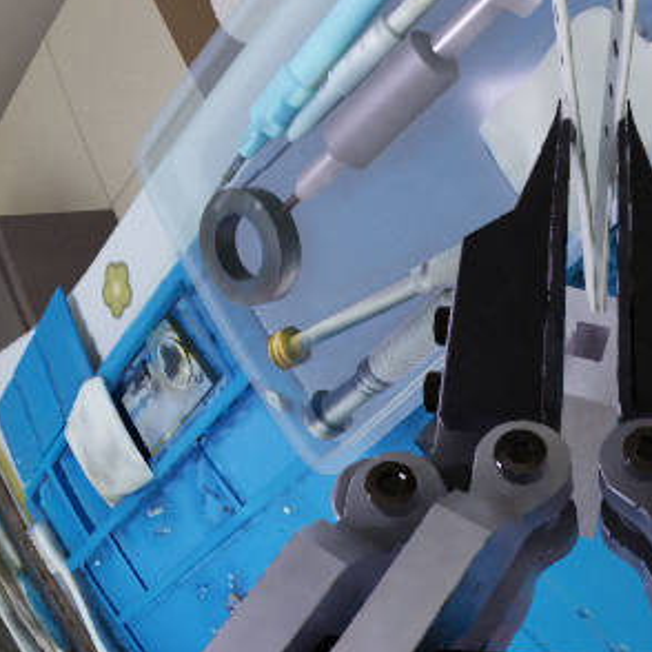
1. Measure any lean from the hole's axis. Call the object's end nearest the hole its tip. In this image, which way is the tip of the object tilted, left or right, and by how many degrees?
Right, 6.0 degrees
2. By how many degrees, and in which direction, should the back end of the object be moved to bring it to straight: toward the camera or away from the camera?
10.2°, away from the camera
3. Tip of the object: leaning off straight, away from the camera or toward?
Away
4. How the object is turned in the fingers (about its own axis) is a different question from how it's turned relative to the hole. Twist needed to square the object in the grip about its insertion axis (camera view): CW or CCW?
CW
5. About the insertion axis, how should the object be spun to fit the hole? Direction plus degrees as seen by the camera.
CW 23.9°
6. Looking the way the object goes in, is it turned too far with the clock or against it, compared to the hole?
Against it
